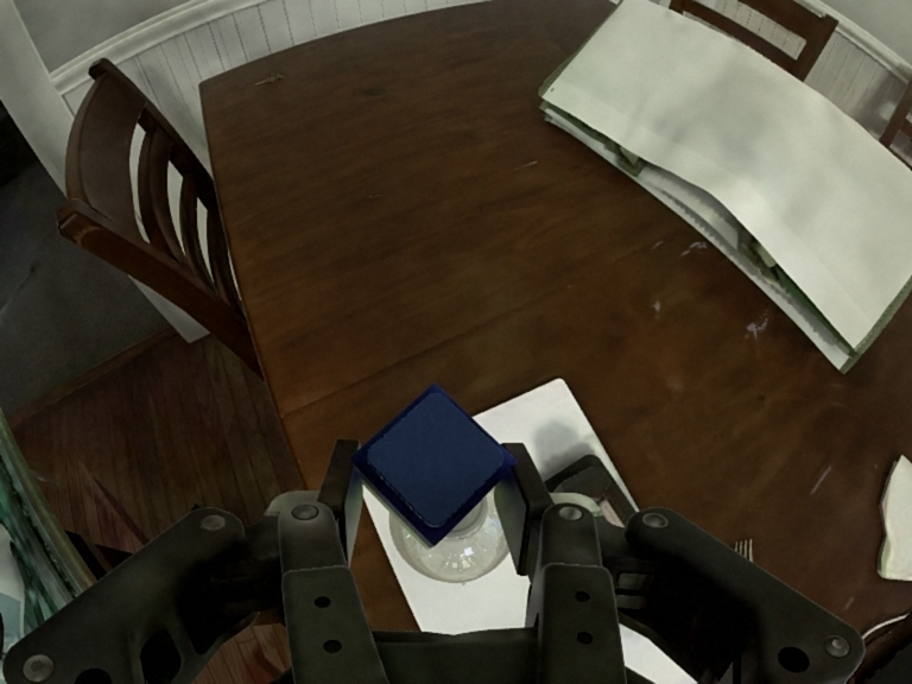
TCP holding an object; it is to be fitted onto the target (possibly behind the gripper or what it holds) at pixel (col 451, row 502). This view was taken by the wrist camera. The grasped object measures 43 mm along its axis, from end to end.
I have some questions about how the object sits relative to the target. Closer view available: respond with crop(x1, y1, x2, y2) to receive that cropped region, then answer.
crop(320, 370, 510, 560)
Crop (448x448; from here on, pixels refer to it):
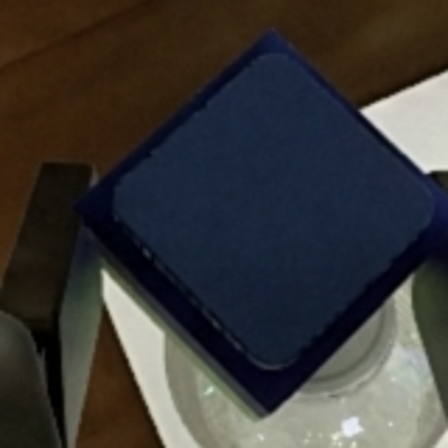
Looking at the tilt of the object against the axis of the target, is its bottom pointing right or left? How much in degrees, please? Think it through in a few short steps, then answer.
Bottom at [255, 269]
30 mm back along its center line: [266, 228]
If it were straight, that would be at [236, 218]
The difference has a component of 30.1 px right
At about 8.45 px/mm, that's 30.1 / 8.45 = 3.6 mm
Its upper end leans asin(3.6 / 30) = 7° that way, so its bottom points left
So: 7 degrees left
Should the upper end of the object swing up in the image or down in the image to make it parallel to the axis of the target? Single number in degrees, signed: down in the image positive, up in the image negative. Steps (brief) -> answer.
Bottom at [255, 269]
30 mm back along its center line: [266, 228]
If it were straight, that would be at [236, 218]
The difference has a component of 9.1 px down in the image
At about 8.13 px/mm, that's 9.1 / 8.13 = 1.1 mm
Its upper end leans asin(1.1 / 30) = 2° that way, so its bottom points up in the image
So: -2
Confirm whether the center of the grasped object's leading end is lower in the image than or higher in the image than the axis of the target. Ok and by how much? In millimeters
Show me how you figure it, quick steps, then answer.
Bottom at [255, 269], target at [311, 310]
Gap along the axis ≈ 23.2 mm
Pushed straight on, it lands at [265, 298]
Its miss has a component of 11.6 px up in the image
Scale that way ≈ 5.92 px/mm
Offset = 11.6 / 5.92 = 2.0 mm
So: 2.0 mm higher
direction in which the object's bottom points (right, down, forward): [-0.10, 0.45, 0.88]
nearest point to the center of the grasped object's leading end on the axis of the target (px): [307, 283]
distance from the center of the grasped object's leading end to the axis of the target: 7.7 mm
